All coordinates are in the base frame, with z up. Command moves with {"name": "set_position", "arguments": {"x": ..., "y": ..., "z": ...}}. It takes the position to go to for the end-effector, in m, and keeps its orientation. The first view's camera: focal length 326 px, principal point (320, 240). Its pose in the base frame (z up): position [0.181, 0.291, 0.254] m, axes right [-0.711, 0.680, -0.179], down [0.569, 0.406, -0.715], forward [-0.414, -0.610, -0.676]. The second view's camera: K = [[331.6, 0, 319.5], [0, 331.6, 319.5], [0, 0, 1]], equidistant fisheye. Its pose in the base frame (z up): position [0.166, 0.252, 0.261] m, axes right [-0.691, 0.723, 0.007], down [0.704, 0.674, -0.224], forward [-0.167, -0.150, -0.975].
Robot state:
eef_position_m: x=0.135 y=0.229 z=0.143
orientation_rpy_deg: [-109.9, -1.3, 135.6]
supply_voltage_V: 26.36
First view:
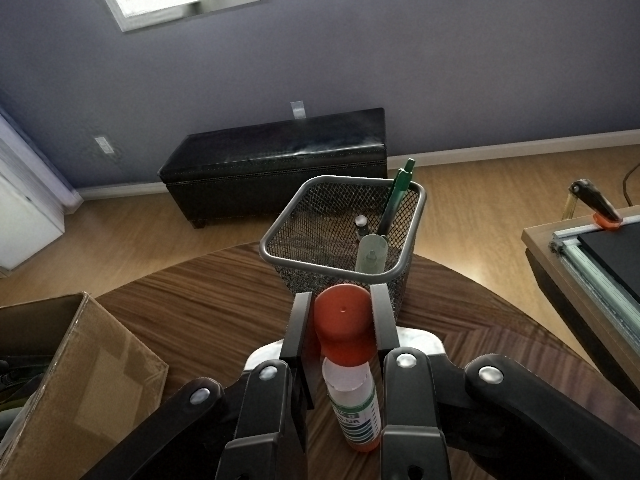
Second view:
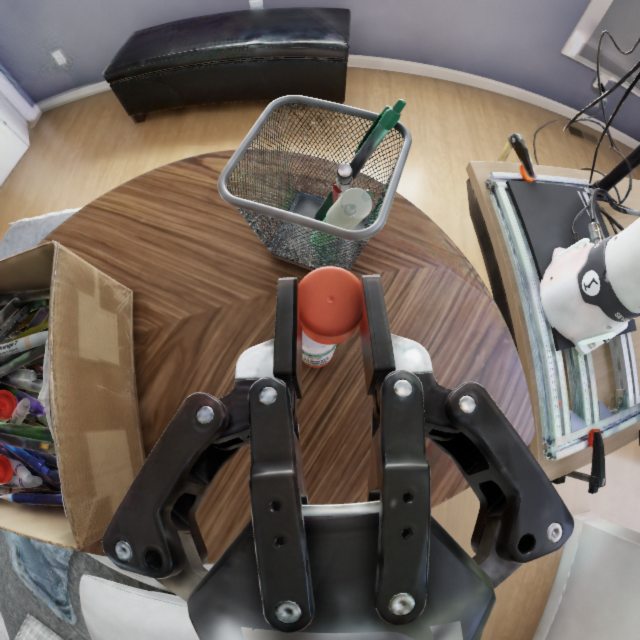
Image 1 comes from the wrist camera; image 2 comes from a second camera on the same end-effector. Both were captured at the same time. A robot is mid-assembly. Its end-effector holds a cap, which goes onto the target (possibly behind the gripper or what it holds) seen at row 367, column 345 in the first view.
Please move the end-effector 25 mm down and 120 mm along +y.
{"name": "set_position", "arguments": {"x": 0.135, "y": 0.349, "z": 0.118}}
